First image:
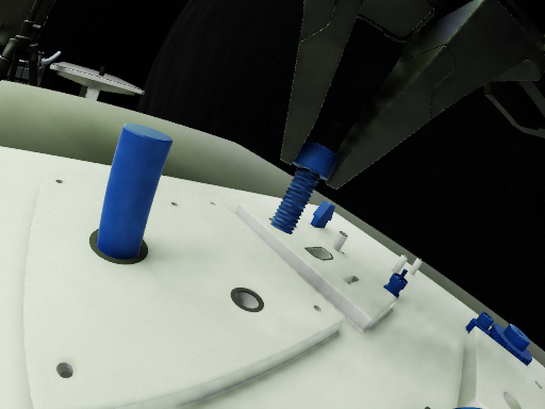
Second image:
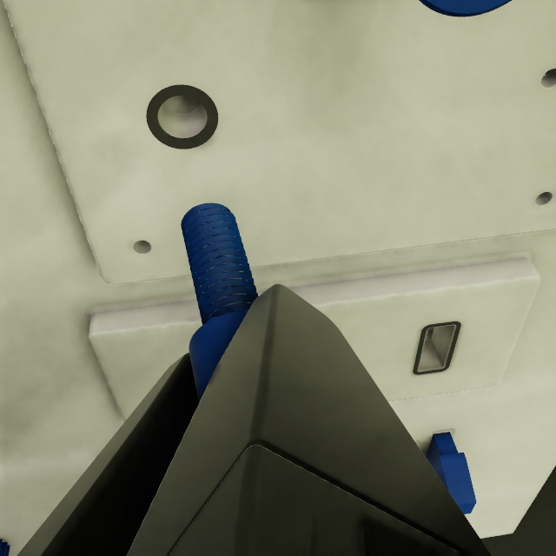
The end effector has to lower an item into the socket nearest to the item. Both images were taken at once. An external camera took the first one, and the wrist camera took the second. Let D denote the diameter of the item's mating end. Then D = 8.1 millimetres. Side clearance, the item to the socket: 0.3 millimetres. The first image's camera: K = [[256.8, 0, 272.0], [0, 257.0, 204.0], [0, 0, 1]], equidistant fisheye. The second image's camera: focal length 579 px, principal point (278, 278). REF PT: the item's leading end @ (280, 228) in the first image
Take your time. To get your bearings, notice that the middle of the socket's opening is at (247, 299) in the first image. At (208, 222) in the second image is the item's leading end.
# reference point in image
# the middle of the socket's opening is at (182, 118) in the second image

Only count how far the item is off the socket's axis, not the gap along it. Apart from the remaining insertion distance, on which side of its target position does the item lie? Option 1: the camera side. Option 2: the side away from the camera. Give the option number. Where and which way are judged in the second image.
2

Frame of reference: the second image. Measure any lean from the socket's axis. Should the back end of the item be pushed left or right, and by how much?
Left, 7°

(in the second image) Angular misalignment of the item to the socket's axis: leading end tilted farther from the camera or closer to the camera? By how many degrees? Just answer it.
closer, 8 degrees

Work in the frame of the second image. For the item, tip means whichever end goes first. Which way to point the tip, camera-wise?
Away from the camera.
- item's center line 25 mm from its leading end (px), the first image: (316, 158)
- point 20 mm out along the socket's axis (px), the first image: (271, 254)
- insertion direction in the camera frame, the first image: [-0.42, 0.87, 0.25]
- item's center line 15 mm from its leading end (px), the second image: (228, 303)
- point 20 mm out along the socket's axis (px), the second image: (186, 182)
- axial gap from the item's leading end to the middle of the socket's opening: 0.0280 m
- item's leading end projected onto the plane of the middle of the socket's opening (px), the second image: (199, 125)
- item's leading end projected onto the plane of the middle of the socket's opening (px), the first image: (246, 293)

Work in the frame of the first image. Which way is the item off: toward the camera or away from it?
Away from the camera, 3.1 mm.

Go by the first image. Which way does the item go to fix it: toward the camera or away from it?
Toward the camera, 3.1 mm.
